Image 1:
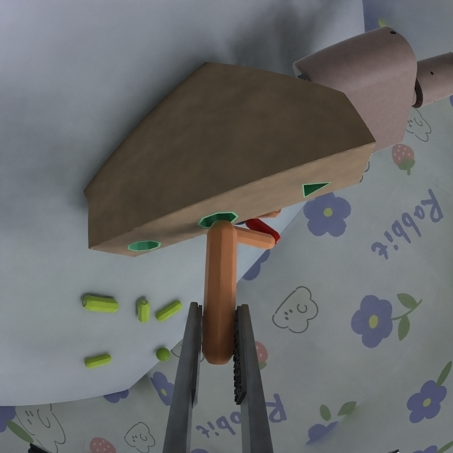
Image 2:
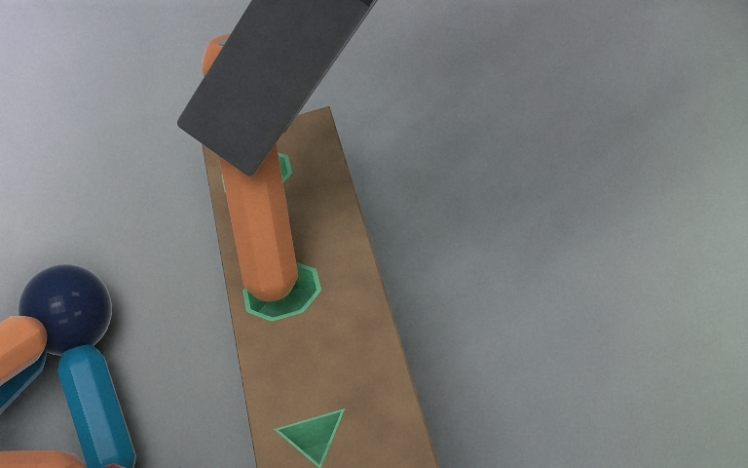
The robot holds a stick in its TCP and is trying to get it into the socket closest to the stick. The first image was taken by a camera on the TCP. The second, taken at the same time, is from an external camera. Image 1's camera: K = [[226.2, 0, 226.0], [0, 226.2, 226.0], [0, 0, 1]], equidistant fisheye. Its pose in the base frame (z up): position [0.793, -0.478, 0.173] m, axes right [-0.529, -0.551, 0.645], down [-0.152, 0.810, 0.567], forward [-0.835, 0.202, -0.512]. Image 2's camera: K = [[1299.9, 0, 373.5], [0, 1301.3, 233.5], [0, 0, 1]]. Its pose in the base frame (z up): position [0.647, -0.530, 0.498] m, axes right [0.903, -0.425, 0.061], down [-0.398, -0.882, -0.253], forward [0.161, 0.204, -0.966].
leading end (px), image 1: (222, 223)
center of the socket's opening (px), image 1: (218, 220)
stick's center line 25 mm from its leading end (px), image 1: (221, 262)
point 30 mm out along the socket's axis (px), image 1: (228, 267)
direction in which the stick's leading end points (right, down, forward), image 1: [0.03, -0.94, 0.35]
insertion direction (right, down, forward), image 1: [-0.21, -0.93, 0.30]
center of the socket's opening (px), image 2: (281, 290)
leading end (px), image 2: (272, 292)
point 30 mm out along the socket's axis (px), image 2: (257, 221)
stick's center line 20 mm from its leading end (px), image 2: (263, 237)
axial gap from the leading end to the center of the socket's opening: 2 mm
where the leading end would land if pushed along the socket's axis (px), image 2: (274, 295)
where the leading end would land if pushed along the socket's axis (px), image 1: (222, 220)

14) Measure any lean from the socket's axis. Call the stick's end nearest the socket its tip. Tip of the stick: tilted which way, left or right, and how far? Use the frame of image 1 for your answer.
14° to the right

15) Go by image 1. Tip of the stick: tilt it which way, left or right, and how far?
14° to the left

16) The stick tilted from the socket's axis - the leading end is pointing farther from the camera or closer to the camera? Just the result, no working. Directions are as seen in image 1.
farther

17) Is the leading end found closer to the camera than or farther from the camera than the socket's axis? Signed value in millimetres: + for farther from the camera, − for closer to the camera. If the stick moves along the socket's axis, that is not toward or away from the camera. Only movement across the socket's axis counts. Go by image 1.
2

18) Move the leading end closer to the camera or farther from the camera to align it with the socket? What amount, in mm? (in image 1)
2 mm closer

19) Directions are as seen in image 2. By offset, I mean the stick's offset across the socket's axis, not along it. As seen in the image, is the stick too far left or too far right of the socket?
Too far left

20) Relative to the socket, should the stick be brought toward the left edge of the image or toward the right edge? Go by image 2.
It should be brought toward the right edge.
